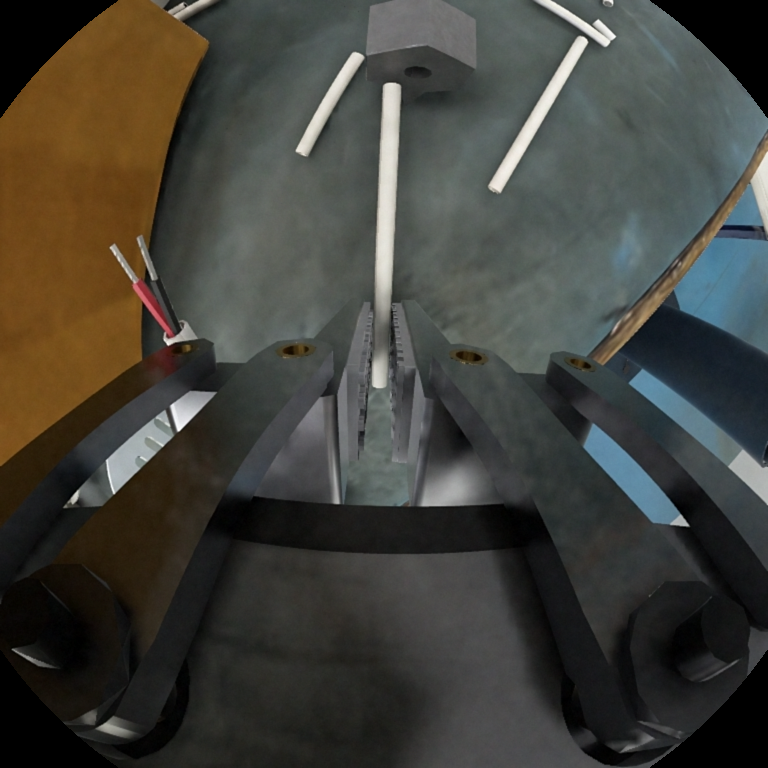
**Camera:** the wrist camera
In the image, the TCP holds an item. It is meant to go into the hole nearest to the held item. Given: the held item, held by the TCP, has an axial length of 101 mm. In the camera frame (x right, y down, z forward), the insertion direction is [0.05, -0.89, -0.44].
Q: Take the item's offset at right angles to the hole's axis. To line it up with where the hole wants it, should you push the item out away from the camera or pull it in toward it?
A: Pull in
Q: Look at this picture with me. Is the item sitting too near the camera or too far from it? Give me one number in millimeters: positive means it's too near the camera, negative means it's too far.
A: -3.3 mm
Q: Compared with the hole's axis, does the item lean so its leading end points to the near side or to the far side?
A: near side
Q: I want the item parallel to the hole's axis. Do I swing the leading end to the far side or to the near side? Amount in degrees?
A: far side, 2 degrees
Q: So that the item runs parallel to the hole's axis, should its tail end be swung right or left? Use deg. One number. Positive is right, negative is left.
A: 0
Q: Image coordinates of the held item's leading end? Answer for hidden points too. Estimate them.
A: (392, 86)
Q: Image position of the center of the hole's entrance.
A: (417, 72)
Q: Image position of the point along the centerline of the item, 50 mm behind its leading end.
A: (385, 236)
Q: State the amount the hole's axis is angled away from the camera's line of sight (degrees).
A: 61 degrees
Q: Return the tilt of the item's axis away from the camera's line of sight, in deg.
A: 65 degrees
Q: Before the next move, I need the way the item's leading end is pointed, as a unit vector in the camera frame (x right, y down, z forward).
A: [0.04, -0.88, -0.47]
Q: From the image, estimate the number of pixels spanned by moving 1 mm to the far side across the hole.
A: 1.4
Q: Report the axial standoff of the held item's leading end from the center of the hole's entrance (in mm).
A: 4.1 mm
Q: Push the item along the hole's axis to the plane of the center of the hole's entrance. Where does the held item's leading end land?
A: (392, 75)
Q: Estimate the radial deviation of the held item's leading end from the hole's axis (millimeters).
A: 8.0 mm
